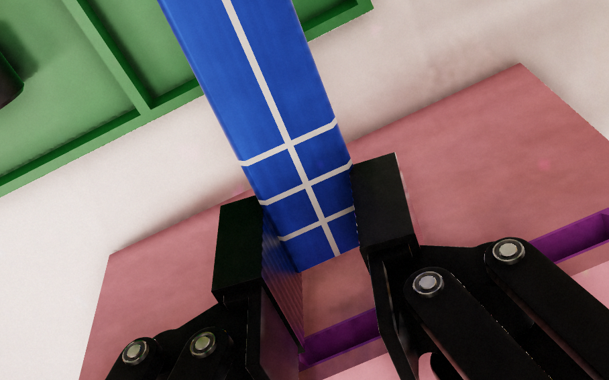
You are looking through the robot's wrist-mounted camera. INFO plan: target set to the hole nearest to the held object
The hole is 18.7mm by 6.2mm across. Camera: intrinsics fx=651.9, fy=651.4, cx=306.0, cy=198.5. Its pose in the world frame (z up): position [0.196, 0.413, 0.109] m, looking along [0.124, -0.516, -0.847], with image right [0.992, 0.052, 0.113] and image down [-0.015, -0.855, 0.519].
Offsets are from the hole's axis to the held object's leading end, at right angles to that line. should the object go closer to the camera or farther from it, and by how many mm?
closer to the camera, 8.2 mm
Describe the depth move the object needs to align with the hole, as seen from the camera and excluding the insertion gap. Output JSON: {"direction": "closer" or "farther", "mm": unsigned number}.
{"direction": "closer", "mm": 8.2}
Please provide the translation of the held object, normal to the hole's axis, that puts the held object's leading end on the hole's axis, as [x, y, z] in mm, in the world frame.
[-3.3, -1.8, 9.1]
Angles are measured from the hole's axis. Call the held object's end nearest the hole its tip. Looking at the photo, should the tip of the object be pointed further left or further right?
It should be pointed further right.
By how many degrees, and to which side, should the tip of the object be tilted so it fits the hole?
4.2° to the right
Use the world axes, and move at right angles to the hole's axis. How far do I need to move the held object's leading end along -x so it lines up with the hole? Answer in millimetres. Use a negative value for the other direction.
+3.3
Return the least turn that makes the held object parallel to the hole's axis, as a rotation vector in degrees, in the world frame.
[-4, -2, 5]
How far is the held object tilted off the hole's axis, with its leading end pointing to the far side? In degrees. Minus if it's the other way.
+5.2
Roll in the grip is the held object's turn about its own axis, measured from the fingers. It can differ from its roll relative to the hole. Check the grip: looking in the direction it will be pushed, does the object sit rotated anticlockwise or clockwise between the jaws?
It sits rotated anticlockwise between the jaws.
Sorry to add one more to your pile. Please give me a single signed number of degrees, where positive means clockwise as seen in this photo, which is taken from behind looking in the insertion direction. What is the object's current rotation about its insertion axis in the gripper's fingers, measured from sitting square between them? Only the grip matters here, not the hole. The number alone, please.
-13.0
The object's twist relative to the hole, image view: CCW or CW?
CCW
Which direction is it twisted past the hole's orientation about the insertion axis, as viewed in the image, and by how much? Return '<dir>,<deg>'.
counterclockwise,6.3
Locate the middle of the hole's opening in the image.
(348, 334)
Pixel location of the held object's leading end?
(336, 253)
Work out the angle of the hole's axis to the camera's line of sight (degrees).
47.1
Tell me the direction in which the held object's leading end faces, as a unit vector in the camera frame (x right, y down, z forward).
[0.33, 0.74, 0.59]
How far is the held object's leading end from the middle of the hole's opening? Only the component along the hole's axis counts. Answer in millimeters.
10.0 mm
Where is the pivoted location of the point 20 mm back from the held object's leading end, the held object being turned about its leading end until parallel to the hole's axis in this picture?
(286, 164)
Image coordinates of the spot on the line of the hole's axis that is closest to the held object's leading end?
(324, 295)
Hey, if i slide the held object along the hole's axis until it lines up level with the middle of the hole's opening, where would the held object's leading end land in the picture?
(358, 291)
